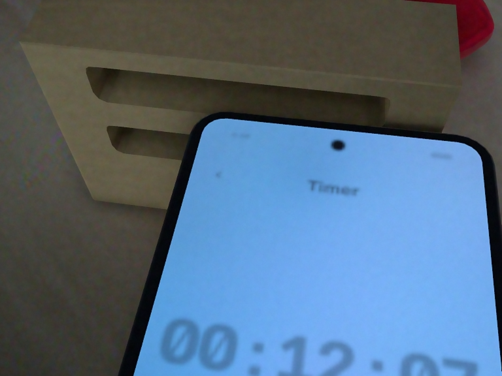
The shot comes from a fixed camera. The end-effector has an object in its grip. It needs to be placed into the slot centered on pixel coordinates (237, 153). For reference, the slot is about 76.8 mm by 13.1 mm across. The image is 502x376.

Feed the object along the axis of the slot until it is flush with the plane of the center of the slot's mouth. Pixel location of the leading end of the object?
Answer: [338, 128]
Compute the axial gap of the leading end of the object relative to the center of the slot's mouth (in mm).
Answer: 1 mm
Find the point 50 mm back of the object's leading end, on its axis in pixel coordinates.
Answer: [320, 313]
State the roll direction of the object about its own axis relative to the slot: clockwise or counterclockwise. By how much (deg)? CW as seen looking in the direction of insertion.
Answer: Counterclockwise, 1°
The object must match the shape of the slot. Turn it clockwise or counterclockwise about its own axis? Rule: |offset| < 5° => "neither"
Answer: neither
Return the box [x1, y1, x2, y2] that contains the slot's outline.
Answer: [104, 124, 375, 182]
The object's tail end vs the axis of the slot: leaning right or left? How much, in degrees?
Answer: Left, 1°
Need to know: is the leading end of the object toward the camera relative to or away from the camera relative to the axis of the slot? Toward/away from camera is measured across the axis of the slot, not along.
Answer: Toward
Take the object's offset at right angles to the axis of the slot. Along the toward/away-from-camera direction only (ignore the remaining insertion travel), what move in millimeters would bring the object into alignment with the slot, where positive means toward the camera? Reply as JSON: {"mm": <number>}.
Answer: {"mm": -17}
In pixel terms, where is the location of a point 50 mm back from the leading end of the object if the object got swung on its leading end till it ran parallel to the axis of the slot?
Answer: [323, 316]
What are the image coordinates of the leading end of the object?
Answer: [338, 133]
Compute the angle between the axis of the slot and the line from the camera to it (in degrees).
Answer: 54°
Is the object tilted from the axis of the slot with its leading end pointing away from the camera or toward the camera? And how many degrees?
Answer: Away, 1°
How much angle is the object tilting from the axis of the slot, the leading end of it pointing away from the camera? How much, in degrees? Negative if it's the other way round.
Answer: 1
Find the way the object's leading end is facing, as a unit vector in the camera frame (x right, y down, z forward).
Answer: [0.16, -0.81, 0.56]
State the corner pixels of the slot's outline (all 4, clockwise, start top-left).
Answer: [104, 124], [375, 155], [367, 182], [114, 152]
